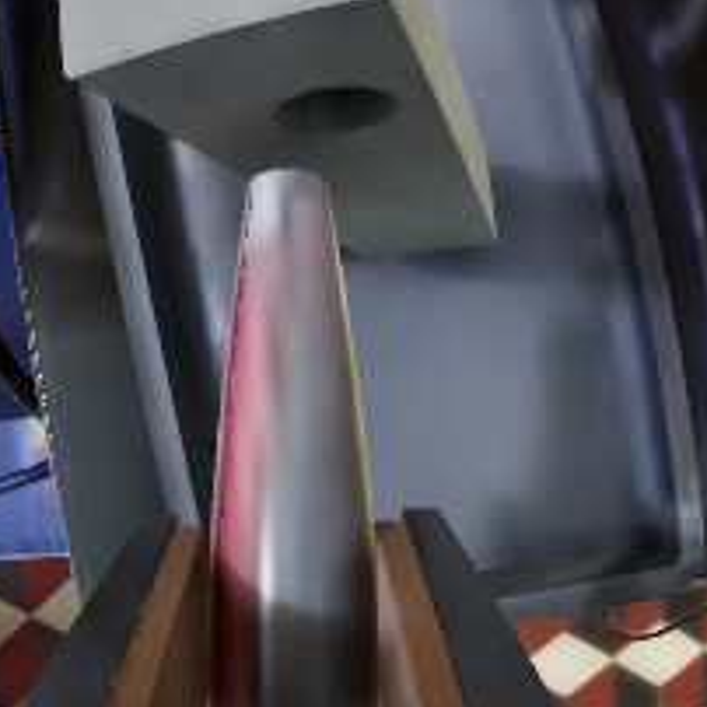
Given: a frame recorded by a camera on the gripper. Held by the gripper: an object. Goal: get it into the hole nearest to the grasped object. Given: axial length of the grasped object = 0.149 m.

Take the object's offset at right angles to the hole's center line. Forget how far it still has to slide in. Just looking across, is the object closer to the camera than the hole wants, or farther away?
farther away
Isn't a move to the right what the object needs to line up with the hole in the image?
Yes
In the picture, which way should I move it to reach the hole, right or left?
right
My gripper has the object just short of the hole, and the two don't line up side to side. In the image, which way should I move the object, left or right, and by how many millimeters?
Right, 5.4 mm
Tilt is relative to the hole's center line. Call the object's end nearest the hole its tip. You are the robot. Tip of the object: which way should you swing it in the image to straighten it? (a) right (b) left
b
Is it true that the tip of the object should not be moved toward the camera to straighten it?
No
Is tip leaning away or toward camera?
away
